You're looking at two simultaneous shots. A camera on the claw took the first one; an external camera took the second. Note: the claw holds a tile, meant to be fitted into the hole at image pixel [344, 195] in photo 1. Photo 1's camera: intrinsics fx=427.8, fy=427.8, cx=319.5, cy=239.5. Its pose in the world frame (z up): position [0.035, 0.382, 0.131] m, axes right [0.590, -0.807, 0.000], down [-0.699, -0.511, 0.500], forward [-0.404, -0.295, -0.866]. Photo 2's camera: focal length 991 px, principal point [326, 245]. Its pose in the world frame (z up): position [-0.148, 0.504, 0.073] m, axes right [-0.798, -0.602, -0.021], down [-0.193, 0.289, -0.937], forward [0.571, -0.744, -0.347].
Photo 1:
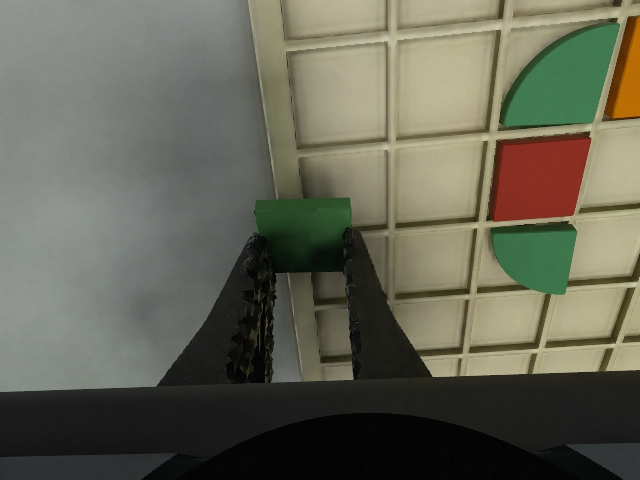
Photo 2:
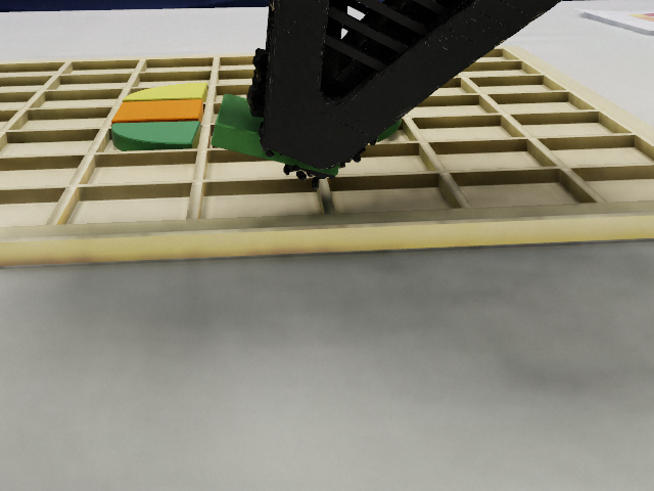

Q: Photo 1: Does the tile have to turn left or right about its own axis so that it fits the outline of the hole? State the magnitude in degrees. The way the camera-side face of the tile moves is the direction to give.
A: left, 2 degrees
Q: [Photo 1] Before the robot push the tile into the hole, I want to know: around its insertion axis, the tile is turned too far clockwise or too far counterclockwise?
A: Too far clockwise
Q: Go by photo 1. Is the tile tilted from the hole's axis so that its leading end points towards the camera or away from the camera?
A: towards
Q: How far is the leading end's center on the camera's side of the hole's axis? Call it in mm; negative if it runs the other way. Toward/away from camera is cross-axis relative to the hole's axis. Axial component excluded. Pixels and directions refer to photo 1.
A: -4.4
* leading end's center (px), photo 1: [306, 231]
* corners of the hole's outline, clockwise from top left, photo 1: [296, 156], [388, 149], [388, 229], [305, 236]
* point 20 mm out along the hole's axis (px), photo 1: [348, 224]
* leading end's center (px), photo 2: [275, 143]
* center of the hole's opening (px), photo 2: [260, 197]
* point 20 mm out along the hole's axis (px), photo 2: [256, 110]
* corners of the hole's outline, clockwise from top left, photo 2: [202, 182], [317, 177], [325, 214], [195, 219]
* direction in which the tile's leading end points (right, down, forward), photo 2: [-0.25, 0.90, 0.35]
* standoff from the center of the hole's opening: 15.5 mm
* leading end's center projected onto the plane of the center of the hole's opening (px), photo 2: [278, 213]
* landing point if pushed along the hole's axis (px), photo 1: [307, 208]
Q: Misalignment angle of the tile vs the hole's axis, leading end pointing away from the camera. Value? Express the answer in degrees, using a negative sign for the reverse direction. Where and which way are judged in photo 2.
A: +2
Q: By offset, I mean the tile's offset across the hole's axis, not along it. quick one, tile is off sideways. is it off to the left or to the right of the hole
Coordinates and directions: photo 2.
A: to the right
